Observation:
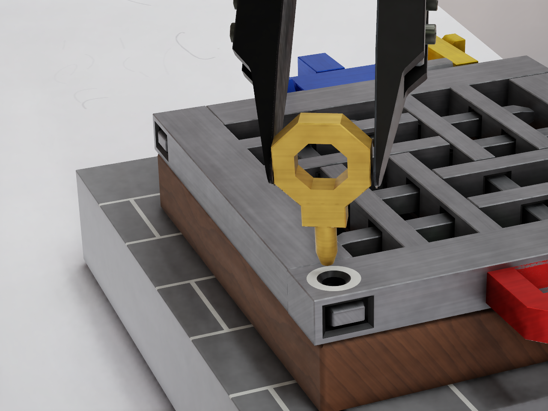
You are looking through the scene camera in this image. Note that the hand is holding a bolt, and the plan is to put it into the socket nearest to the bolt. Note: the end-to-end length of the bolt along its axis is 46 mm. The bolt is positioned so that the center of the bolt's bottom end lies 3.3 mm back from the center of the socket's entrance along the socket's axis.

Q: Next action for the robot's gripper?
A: Tilt the bolt's rear end 8 degrees farther from the camera, pivoting on its lower end. Shift the bolt 1.8 mm right and 3.0 mm closer to the camera. Then slide it straight in.
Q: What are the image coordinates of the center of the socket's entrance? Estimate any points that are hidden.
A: (333,278)
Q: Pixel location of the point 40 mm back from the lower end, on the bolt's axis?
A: (321,136)
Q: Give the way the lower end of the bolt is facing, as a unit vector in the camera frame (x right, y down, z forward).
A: [0.06, 0.84, 0.53]
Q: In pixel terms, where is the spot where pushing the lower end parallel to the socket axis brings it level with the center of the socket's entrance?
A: (327,273)
